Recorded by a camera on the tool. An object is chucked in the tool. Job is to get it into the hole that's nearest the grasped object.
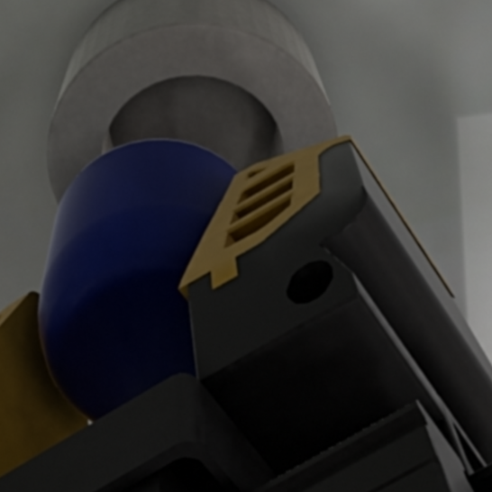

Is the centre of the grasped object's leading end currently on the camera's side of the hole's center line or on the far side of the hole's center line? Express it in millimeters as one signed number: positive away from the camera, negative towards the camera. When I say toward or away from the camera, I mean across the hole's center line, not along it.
1.4

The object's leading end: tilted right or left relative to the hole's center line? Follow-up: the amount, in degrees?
Left, 2°

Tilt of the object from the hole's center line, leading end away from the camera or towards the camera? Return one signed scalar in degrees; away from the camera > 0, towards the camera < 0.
0
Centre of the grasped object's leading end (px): (158, 226)
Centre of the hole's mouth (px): (193, 159)
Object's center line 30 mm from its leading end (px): (158, 323)
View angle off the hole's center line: 30°
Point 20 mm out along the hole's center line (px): (194, 205)
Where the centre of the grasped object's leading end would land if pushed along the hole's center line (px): (161, 164)
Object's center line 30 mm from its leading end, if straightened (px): (153, 324)
